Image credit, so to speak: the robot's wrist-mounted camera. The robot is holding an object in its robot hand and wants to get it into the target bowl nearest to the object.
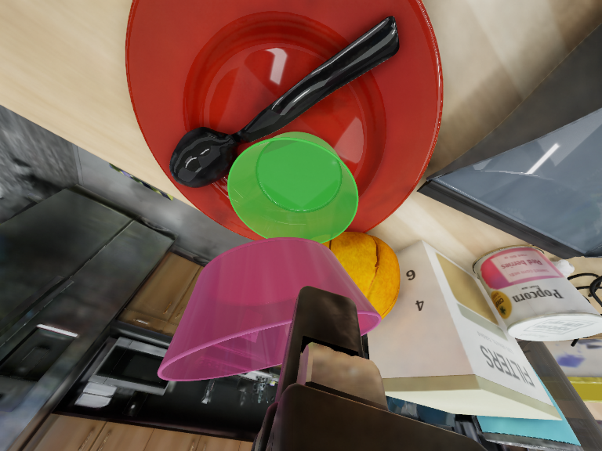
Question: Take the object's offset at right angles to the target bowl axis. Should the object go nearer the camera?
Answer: Yes

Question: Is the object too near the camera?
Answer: No

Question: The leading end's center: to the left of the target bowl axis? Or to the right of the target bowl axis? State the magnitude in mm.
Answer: Left, 0.6 mm

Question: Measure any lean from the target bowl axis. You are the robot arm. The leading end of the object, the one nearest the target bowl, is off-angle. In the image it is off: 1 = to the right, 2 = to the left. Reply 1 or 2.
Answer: 2

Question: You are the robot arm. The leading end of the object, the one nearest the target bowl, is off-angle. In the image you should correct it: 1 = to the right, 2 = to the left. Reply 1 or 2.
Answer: 1

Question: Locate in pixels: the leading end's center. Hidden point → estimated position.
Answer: x=271, y=275

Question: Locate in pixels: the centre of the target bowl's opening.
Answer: x=291, y=204

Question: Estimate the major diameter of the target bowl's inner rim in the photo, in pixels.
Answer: 129 px

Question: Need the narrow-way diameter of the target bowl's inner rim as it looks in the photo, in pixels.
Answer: 101 px

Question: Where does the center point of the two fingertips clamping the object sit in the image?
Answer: x=325, y=301

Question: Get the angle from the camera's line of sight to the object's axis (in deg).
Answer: 63°

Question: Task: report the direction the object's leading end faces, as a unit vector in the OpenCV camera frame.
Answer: [-0.22, -0.75, 0.63]

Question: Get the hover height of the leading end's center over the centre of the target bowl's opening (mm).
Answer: 66.8 mm

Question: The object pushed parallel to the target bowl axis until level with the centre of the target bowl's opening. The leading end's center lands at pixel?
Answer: x=287, y=215

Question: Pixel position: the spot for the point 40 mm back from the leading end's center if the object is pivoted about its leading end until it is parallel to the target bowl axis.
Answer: x=255, y=335

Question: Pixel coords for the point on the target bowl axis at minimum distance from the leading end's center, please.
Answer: x=275, y=265
